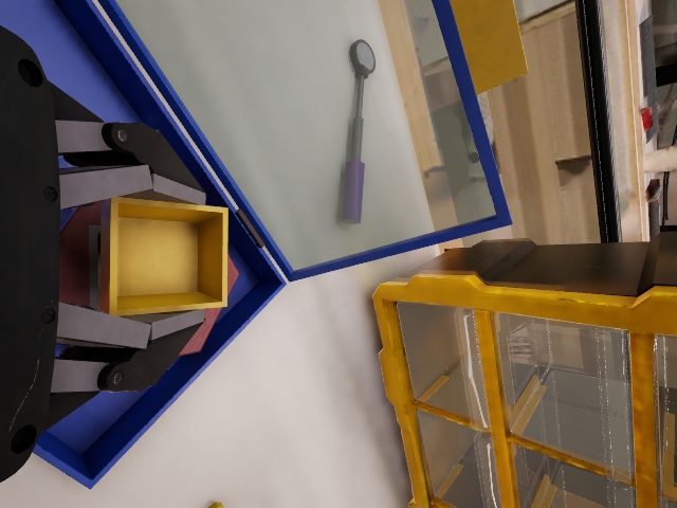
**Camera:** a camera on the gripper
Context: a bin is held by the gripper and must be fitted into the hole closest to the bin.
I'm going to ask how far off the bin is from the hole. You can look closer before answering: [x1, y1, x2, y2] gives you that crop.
[30, 160, 270, 400]
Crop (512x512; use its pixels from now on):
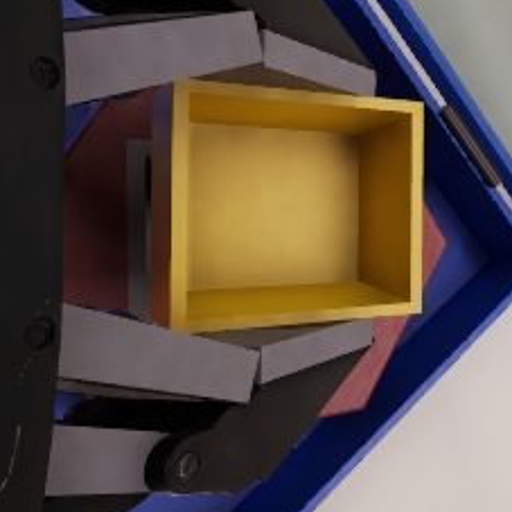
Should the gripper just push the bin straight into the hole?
Not yet. Tilt the bin's tail end 4° away from the camera, pivoting on its leading end. Move the bin 11 mm down in the image and 5 mm away from the camera. Then guide it straight in.
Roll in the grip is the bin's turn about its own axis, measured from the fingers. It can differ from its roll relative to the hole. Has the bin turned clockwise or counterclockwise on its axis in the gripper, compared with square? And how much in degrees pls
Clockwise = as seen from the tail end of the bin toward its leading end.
0°
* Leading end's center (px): [274, 207]
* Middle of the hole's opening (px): [260, 252]
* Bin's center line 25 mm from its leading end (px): [305, 206]
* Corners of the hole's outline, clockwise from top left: [144, 154], [354, 160], [356, 334], [147, 363]
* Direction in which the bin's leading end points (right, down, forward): [-0.65, 0.01, 0.76]
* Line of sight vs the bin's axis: 13°
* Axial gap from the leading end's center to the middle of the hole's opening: 25 mm
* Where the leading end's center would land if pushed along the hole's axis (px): [241, 207]
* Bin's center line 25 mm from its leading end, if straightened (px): [314, 206]
